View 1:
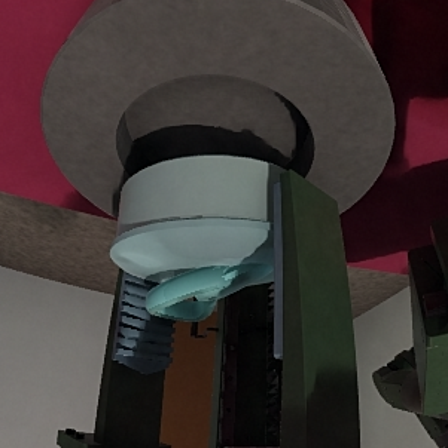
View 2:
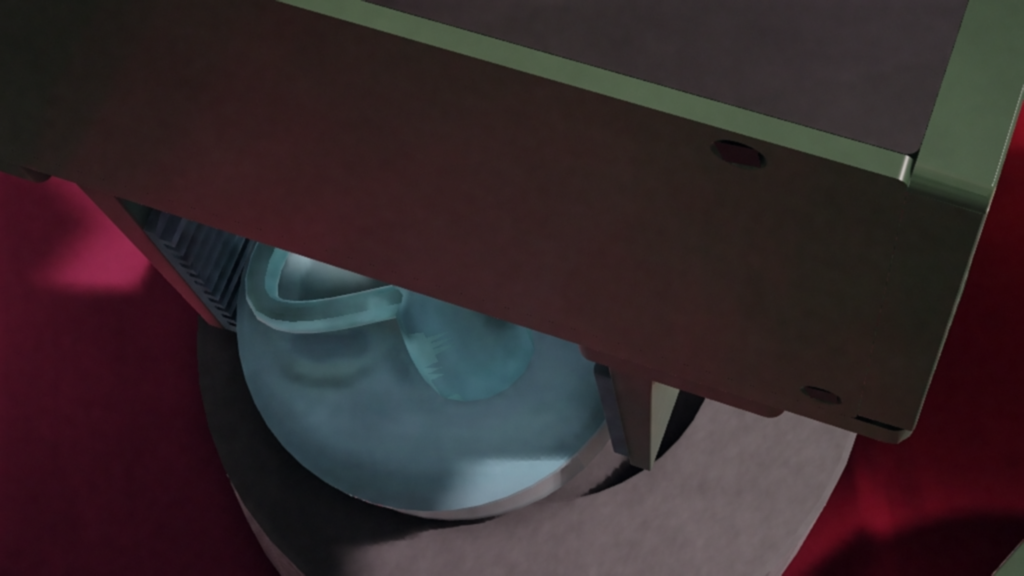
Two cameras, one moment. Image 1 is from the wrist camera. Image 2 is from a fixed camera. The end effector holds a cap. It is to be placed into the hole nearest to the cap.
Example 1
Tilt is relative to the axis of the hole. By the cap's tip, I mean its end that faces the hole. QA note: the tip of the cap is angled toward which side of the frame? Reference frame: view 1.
Left
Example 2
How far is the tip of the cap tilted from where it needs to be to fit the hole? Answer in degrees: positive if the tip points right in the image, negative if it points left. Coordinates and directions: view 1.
-4°
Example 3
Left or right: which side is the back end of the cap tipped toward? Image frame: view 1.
Right
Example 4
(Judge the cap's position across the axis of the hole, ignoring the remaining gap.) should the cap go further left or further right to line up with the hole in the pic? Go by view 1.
further left
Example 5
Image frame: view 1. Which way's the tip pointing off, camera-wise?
Toward the camera.
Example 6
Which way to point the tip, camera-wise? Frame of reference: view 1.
Away from the camera.
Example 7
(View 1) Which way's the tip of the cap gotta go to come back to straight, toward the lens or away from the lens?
Away
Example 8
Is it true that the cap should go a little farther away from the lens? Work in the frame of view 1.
No
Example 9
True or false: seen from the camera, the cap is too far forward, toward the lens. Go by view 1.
False
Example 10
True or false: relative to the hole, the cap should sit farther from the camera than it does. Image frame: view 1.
False
